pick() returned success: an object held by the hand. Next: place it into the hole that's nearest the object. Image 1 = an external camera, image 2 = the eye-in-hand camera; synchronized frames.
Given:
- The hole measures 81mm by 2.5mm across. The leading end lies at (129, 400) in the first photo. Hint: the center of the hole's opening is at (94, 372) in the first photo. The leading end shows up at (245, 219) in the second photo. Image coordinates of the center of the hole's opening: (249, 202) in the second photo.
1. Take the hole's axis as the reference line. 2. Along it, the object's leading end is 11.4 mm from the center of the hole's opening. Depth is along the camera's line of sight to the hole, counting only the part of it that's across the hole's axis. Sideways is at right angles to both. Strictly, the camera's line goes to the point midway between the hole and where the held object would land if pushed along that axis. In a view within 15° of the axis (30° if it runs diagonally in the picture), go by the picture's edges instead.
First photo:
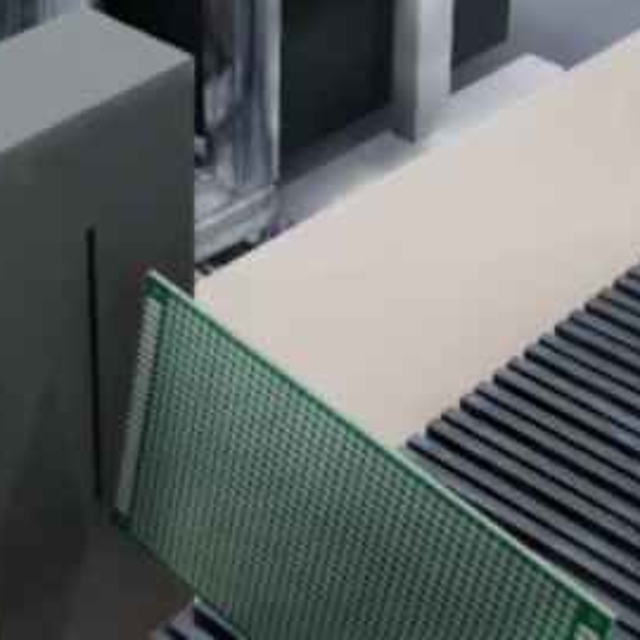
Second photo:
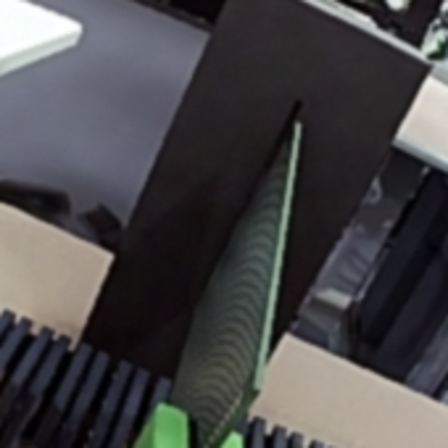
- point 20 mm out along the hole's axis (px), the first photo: (154, 412)
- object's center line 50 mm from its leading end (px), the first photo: (292, 532)
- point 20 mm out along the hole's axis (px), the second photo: (245, 223)
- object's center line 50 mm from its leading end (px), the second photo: (224, 308)
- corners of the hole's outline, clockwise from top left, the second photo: (296, 99), (303, 102), (206, 295), (200, 292)
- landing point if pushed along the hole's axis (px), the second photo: (248, 207)
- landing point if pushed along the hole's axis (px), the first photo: (96, 378)
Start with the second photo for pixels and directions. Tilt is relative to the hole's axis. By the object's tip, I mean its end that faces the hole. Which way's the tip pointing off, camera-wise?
Toward the camera.
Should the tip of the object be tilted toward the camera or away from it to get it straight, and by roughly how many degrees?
Away from the camera, 10°
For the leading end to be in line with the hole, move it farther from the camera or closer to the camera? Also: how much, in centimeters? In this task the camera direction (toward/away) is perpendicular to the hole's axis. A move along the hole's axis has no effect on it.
closer, 0.2 cm
